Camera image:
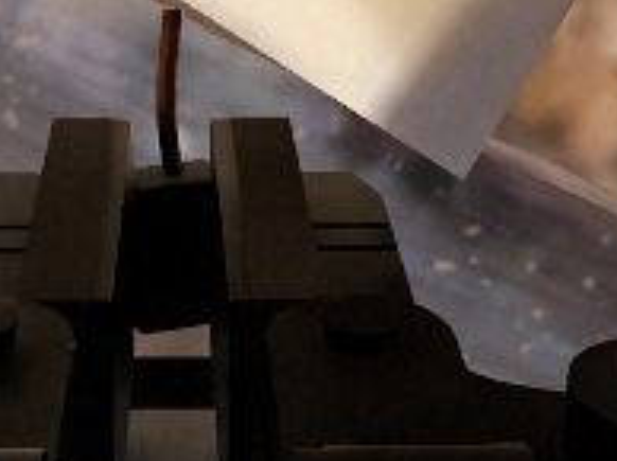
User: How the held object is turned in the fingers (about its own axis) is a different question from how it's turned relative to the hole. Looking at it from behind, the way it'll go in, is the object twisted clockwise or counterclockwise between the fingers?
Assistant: counterclockwise
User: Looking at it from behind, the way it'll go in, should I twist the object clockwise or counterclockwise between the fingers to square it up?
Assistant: clockwise
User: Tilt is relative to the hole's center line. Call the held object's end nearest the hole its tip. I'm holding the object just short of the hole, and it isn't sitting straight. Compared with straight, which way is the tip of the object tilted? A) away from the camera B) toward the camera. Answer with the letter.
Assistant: B
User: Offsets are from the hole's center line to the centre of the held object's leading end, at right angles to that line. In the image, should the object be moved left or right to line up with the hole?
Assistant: Left
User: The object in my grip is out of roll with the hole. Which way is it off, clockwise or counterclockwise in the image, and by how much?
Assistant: Counterclockwise, by 19°.
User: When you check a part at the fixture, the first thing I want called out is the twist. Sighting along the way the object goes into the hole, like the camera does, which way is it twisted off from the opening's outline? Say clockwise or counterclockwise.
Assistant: counterclockwise
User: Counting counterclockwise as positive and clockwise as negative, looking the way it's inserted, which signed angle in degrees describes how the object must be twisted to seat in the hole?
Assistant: -19°
